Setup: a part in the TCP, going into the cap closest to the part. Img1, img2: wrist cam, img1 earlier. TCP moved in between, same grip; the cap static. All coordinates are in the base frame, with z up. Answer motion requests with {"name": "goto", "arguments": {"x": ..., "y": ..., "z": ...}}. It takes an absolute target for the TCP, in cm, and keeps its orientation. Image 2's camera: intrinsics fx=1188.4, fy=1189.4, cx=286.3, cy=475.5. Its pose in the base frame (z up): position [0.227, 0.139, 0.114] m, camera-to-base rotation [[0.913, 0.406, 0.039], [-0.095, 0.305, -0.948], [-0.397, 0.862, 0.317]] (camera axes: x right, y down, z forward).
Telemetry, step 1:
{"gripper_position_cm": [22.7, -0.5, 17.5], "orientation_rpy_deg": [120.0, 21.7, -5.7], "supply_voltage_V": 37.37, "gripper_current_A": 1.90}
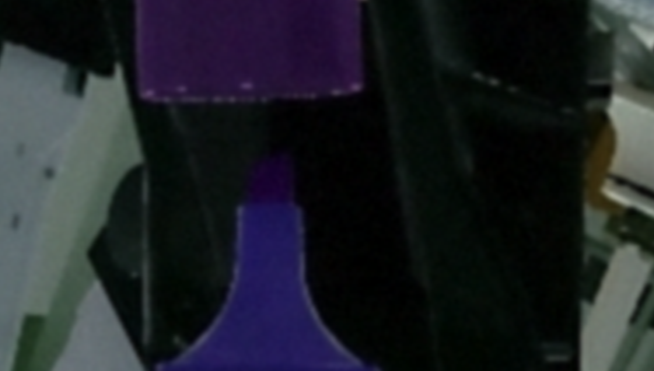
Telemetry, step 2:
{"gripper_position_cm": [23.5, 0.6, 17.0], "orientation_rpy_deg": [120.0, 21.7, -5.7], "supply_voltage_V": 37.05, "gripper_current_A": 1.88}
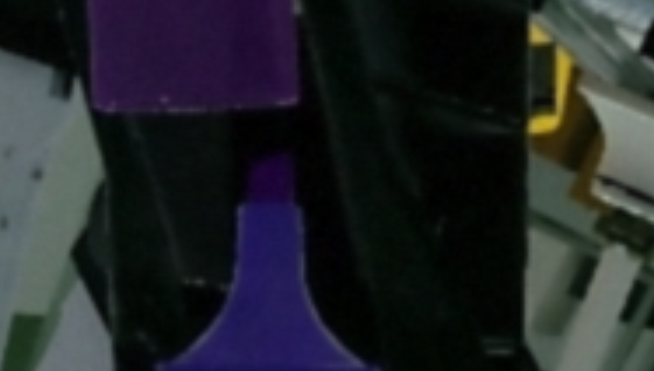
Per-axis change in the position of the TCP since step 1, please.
[0.8, 1.1, -0.5]
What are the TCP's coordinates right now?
[23.5, 0.6, 17.0]
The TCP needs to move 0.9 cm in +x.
{"name": "goto", "arguments": {"x": 24.4, "y": 0.6, "z": 17.0}}
